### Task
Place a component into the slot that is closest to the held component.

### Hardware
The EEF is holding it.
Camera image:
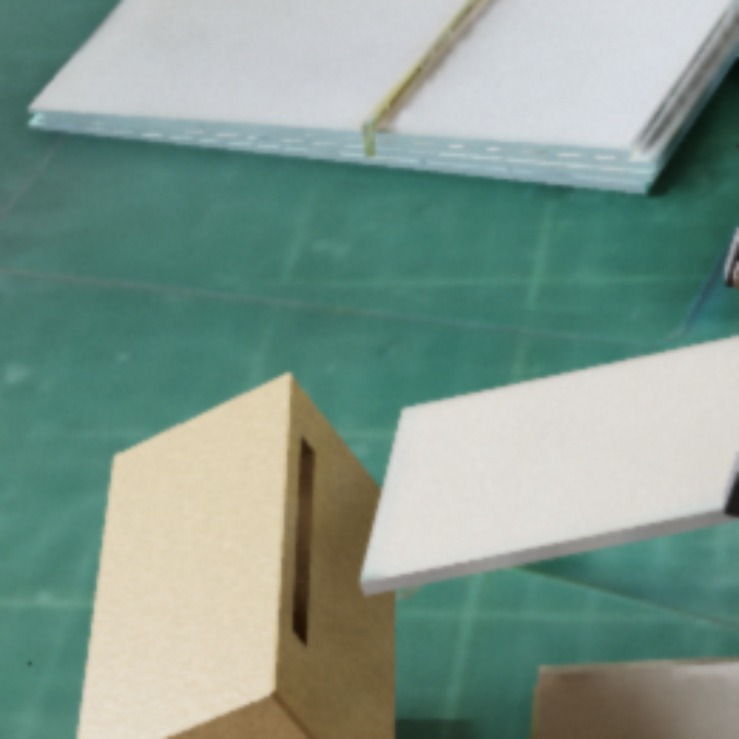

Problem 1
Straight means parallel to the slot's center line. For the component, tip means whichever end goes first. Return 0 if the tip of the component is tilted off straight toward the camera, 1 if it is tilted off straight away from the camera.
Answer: 0
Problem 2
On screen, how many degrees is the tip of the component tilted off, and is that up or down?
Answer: 12°, up
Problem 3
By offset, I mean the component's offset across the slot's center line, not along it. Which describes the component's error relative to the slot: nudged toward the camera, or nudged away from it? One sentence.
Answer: It's nudged away from the camera.
